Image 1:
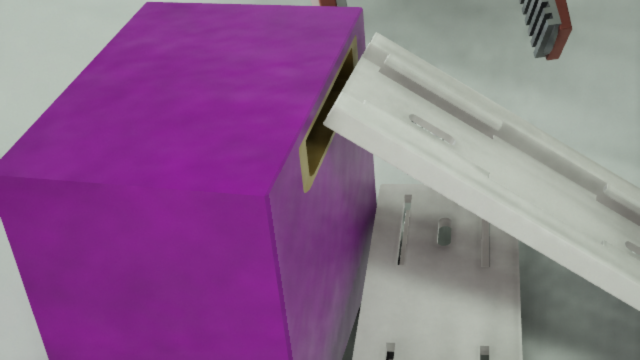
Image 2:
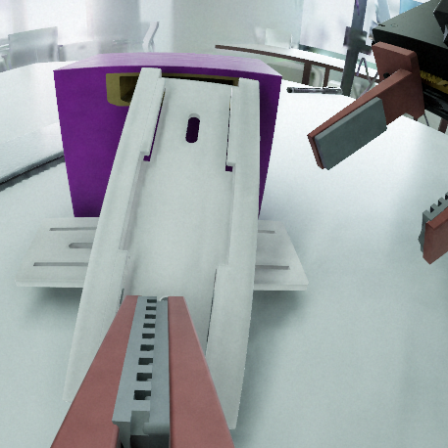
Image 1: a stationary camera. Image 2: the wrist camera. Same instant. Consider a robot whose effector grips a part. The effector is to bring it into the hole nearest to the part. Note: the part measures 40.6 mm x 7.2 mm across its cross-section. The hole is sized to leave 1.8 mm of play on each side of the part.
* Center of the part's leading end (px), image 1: [350, 75]
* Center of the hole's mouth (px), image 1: [332, 110]
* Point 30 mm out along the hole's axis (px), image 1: [460, 117]
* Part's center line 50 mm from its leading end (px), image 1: [531, 182]
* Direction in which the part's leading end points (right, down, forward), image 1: [-0.86, -0.51, -0.03]
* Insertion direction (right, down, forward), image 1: [-0.96, -0.07, 0.26]
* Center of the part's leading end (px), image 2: [199, 78]
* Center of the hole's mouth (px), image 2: [179, 90]
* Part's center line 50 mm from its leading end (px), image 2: [182, 197]
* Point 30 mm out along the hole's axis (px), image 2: [171, 109]
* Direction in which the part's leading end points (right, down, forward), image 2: [0.16, -0.95, 0.25]
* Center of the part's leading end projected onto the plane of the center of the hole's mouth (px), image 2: [200, 77]
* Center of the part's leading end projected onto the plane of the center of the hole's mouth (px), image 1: [337, 74]
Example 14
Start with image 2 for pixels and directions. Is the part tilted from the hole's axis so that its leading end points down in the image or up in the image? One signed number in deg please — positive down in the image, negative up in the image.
-31
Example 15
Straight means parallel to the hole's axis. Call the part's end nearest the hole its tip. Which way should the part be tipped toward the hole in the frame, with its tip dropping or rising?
dropping
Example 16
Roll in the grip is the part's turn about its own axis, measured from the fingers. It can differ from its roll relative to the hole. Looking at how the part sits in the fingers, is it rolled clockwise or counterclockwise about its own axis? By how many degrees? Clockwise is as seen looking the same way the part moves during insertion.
Counterclockwise, 2 degrees
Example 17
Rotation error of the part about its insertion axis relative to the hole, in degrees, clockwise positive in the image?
+3
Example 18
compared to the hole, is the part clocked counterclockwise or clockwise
clockwise
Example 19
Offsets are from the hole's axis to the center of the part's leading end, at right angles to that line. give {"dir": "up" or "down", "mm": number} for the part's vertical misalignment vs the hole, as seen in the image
{"dir": "up", "mm": 5.6}
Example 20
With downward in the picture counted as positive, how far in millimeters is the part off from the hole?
-5.6 mm
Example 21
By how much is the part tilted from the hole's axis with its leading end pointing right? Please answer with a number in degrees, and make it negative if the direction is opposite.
2
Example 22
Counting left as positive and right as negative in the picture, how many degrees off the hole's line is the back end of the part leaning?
2°
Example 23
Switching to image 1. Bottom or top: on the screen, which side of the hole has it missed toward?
top
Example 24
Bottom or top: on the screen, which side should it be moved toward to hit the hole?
bottom
